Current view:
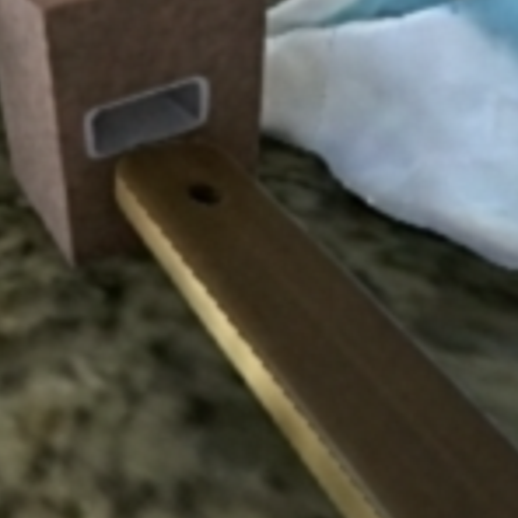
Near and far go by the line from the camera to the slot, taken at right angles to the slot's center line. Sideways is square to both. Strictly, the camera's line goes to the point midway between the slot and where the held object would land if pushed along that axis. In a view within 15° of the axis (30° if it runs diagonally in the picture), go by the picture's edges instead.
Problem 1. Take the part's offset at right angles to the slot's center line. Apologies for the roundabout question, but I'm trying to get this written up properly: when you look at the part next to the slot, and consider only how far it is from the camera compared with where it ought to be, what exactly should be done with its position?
Move it closer to the camera
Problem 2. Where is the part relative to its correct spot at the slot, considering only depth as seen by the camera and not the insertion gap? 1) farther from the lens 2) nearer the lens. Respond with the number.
1
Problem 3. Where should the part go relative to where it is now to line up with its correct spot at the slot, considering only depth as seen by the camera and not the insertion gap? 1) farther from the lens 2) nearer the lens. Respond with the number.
2
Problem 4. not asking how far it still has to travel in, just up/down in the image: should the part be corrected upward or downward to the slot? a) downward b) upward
b
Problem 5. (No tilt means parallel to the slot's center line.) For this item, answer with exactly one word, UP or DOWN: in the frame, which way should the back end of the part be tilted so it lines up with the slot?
UP
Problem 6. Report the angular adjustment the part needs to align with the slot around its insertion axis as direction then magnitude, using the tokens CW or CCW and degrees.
CCW 8
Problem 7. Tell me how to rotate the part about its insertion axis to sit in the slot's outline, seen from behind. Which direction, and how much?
Counterclockwise, 8 degrees
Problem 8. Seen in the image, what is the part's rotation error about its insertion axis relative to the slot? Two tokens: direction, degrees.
clockwise 8
